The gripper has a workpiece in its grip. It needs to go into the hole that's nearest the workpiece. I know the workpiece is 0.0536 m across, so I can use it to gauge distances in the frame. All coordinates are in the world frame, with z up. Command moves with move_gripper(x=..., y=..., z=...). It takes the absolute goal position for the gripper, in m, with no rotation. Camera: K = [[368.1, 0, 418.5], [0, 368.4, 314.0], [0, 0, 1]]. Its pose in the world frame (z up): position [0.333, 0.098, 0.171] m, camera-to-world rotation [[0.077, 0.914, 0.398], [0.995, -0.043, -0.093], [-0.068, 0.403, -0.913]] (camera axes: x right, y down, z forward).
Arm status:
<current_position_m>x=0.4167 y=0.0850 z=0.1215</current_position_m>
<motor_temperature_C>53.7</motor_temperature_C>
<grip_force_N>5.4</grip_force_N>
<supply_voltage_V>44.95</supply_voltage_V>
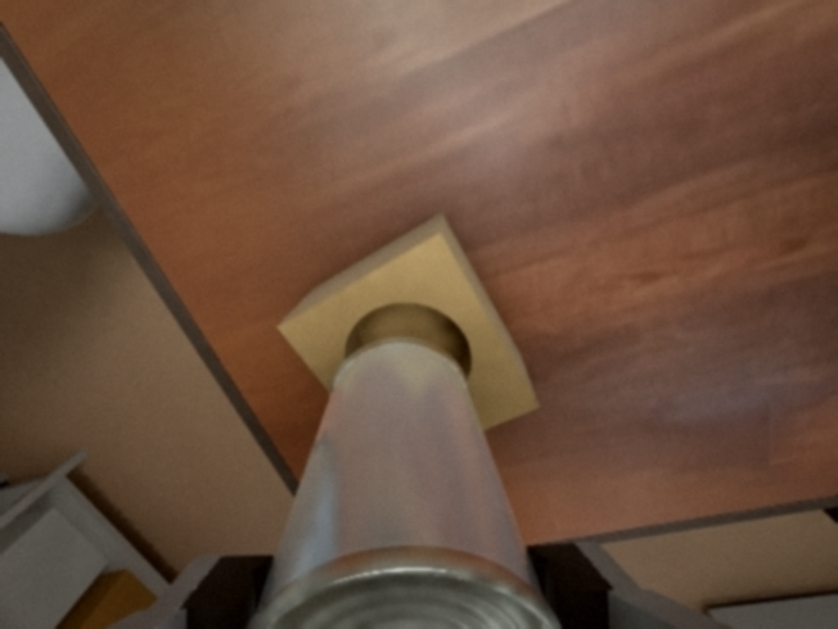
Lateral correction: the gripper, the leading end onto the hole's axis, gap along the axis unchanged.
move_gripper(x=0.4168, y=0.0849, z=0.1215)
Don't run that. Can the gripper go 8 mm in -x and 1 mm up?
move_gripper(x=0.4087, y=0.0850, z=0.1225)
